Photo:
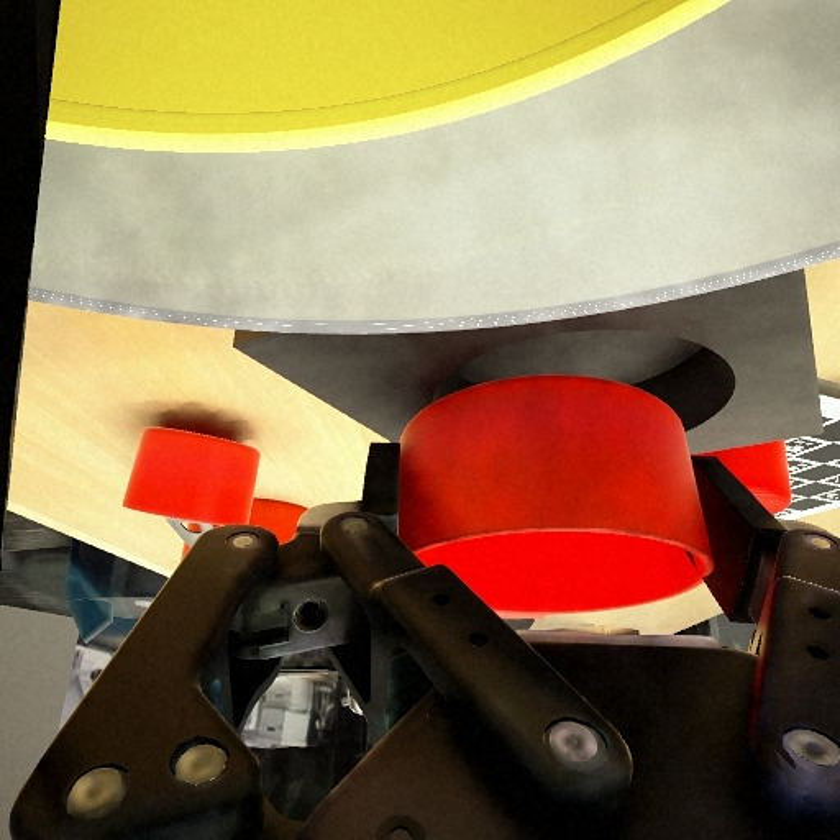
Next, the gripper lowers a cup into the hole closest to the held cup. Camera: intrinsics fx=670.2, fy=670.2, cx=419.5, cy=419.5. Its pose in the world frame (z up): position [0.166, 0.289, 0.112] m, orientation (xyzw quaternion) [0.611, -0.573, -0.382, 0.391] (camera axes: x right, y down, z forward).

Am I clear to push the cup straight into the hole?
No. Swing the cup's rear end 4 degrees away from the viewer, pivoting on its leading end. Shift the cup 11.0 mm to the right and 4.0 mm away from the viewer. Then guide it straight in.

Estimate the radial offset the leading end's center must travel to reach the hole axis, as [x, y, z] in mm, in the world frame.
[-1.0, -11.6, 0.0]

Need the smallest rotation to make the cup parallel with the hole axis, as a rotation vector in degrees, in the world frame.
[1, -4, 0]

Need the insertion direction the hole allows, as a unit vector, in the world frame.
[0.00, 0.00, -1.00]

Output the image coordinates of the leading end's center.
[536, 442]

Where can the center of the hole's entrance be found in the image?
[577, 406]

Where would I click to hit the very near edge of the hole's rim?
[576, 331]

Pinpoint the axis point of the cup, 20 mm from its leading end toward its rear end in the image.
[541, 516]

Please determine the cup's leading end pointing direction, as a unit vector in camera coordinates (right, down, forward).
[0.03, -0.88, 0.47]

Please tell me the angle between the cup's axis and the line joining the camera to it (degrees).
64 degrees

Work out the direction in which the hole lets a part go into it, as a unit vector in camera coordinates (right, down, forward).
[0.02, -0.92, 0.40]

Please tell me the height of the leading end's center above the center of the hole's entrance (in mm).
11.2 mm

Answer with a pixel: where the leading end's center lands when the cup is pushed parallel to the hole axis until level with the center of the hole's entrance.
[534, 402]
